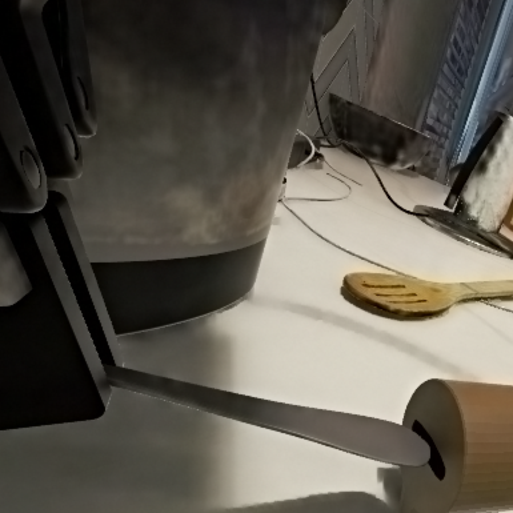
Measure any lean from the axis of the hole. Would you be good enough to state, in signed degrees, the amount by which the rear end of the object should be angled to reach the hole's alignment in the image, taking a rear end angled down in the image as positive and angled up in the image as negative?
+10°
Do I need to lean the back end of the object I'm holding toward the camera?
No.
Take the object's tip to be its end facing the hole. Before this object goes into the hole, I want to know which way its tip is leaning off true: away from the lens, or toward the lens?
Away from the lens
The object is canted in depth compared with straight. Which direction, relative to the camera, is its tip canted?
Away from the camera
